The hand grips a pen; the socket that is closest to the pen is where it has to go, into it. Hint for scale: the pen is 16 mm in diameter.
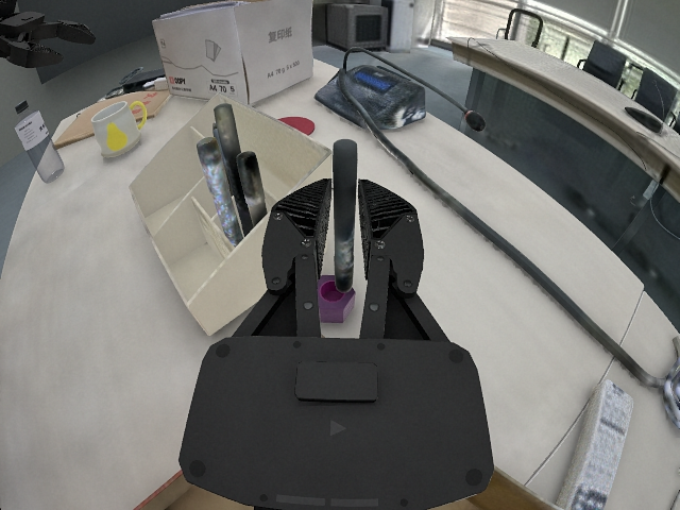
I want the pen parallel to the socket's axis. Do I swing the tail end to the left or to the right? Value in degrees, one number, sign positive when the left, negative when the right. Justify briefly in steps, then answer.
Leading end at (343, 287)
50 mm back along its center line: (344, 250)
If it were straight, that would be at (345, 250)
The difference has a component of 1.3 px to the left
At about 1.31 px/mm, that's 1.3 / 1.31 = 1.0 mm
Its tail end leans asin(1.0 / 50) = 1° that way, so its leading end points to the right
So: -1

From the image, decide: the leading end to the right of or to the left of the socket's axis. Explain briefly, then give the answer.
Leading end at (343, 287), socket at (332, 291)
Gap along the axis ≈ 1.2 mm
Pushed straight in, it lands at (343, 287)
Its miss has a component of 11.2 px to the right
Scale that way ≈ 1.12 px/mm
Offset = 11.2 / 1.12 = 10.0 mm
So: right

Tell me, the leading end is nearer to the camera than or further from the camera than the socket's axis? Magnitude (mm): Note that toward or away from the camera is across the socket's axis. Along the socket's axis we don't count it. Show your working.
Leading end at (343, 287), socket at (332, 291)
Gap along the axis ≈ 1.2 mm
Pushed straight in, it lands at (343, 287)
Its miss has a component of 3.7 px further from the camera
Scale that way ≈ 0.93 px/mm
Offset = 3.7 / 0.93 = 4.0 mm
So: 4.0 mm further

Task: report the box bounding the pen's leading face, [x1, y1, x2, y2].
[335, 280, 351, 293]

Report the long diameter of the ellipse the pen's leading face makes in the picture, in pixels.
16

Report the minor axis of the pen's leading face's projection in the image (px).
13

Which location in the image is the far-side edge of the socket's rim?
(332, 281)

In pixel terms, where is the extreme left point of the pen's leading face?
(335, 286)

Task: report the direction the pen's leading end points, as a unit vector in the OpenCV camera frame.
[0.00, 0.64, 0.77]
